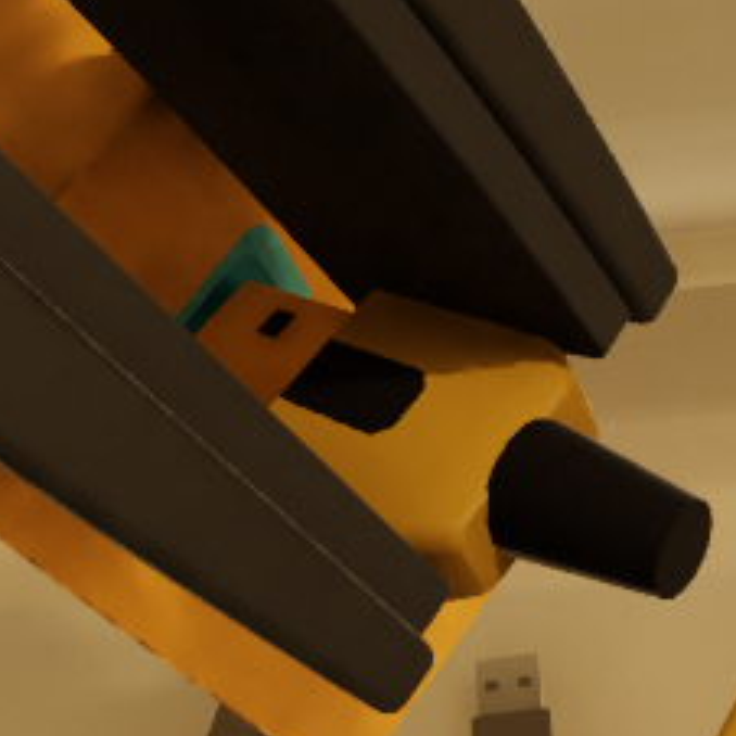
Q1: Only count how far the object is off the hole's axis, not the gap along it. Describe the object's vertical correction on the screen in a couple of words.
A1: Move it down
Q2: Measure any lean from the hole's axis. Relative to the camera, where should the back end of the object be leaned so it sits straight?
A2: Away from the camera
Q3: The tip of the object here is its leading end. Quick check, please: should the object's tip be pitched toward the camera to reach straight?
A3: Yes
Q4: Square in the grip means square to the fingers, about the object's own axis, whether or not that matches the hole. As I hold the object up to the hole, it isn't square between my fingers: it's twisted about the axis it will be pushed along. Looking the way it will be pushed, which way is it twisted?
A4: Clockwise
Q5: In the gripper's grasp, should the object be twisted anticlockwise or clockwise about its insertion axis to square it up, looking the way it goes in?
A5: Anticlockwise
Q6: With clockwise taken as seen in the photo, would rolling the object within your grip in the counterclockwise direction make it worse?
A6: No
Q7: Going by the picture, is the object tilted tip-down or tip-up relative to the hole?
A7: tip-down
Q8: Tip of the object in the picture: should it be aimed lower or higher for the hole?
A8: higher
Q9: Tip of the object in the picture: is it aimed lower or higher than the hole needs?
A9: lower
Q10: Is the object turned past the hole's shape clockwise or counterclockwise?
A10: clockwise
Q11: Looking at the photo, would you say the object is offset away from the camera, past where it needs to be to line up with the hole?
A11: No
